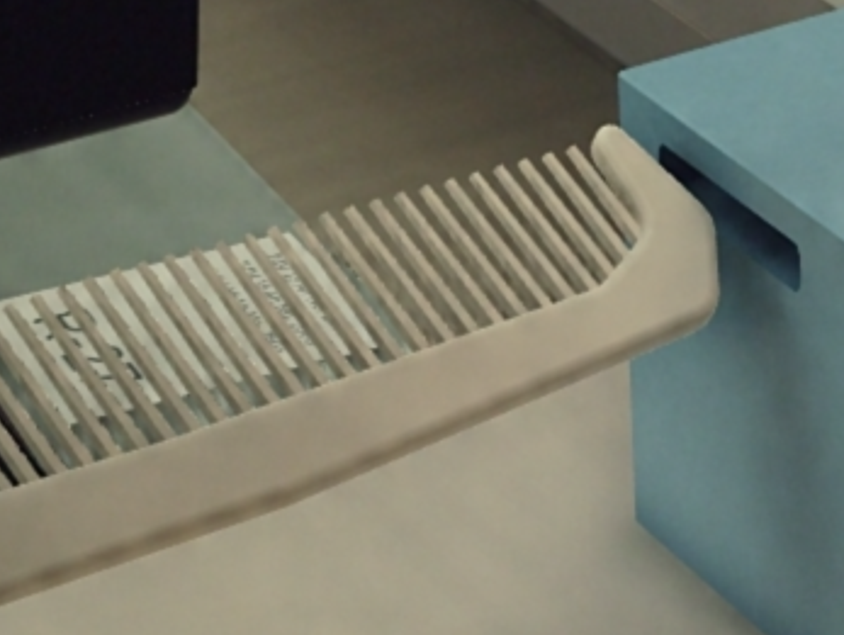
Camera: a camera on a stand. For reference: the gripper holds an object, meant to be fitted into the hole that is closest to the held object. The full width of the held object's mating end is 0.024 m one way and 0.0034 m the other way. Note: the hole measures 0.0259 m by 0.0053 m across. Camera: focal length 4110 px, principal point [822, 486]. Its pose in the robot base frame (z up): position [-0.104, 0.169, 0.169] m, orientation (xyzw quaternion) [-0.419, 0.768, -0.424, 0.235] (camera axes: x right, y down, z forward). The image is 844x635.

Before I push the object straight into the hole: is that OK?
No. Turn the object 32° anticlockwise, as seen from its back end. Then slide it straight in.
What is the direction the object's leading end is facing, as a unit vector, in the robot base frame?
[0.00, -1.00, 0.01]
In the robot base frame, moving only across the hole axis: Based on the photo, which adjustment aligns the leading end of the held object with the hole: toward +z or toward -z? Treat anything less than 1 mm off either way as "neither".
neither
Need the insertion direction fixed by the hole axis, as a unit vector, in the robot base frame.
[0.00, -1.00, 0.00]
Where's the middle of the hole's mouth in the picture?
[727, 216]
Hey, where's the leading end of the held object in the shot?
[706, 218]
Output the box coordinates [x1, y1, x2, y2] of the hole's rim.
[657, 140, 800, 296]
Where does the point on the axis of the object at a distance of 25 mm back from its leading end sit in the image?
[474, 290]
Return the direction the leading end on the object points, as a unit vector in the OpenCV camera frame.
[0.84, -0.29, 0.45]
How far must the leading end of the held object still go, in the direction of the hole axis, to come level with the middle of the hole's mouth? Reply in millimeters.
2.3 mm
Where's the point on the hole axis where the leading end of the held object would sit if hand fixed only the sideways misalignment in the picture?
[707, 223]
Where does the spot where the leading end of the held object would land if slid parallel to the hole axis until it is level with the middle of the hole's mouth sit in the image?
[727, 212]
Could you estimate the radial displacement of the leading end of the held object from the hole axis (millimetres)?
0.5
